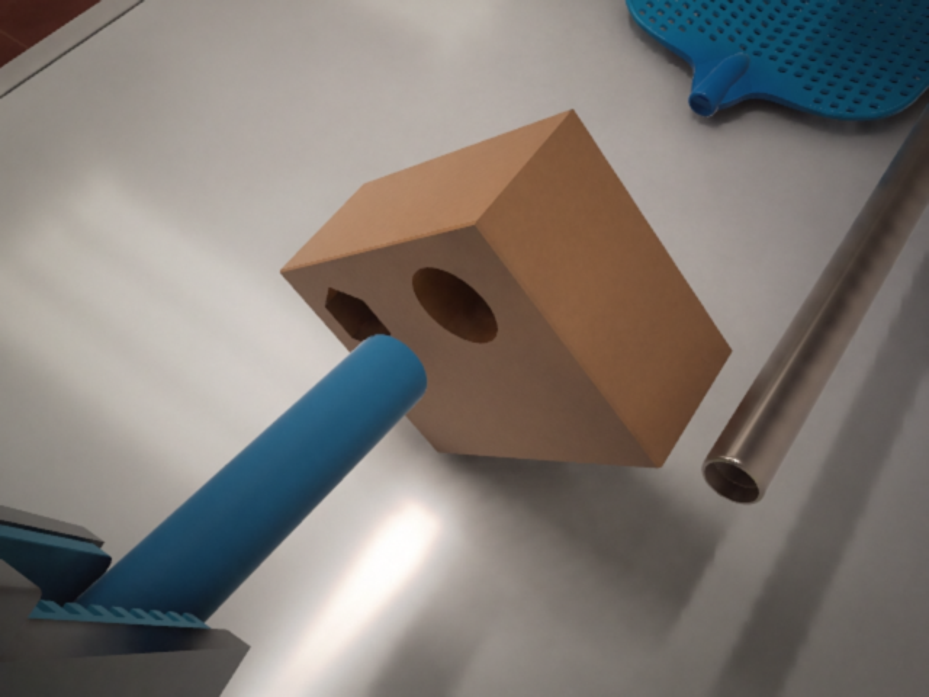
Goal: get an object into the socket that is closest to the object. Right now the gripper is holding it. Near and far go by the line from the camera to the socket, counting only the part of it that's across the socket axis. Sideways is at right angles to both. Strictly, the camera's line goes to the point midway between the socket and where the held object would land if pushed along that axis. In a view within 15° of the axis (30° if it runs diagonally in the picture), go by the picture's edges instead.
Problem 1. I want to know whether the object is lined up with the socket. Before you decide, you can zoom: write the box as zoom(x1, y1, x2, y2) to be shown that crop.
zoom(140, 110, 600, 570)
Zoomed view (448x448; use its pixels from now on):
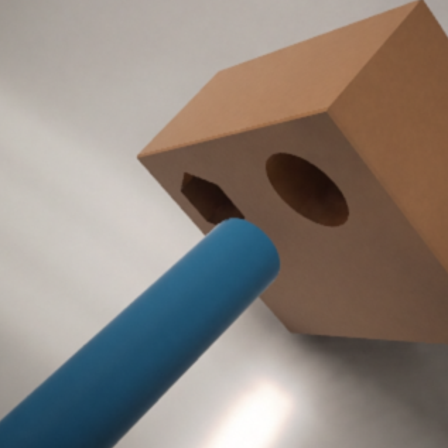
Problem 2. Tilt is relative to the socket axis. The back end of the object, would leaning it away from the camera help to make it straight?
Yes
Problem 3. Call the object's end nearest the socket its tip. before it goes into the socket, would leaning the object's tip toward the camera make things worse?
no
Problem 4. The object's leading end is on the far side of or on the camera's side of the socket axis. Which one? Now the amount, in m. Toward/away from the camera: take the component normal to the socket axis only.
0.004 m to the camera's side
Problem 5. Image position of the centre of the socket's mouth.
[306, 190]
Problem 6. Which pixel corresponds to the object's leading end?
[248, 250]
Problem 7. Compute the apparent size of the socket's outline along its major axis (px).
100
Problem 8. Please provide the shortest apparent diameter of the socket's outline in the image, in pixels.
48
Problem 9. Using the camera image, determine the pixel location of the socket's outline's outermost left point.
[267, 158]
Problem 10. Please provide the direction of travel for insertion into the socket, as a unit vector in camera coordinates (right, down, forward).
[0.55, -0.70, 0.45]
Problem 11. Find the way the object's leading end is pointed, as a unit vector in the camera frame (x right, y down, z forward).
[0.52, -0.54, 0.66]
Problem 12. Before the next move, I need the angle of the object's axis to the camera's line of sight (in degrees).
52
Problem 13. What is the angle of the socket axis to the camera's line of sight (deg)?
61
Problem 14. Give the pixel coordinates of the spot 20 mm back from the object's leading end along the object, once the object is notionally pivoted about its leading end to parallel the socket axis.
[168, 346]
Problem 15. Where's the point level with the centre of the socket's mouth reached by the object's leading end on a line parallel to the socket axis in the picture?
[308, 177]
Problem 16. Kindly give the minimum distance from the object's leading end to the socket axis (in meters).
0.004
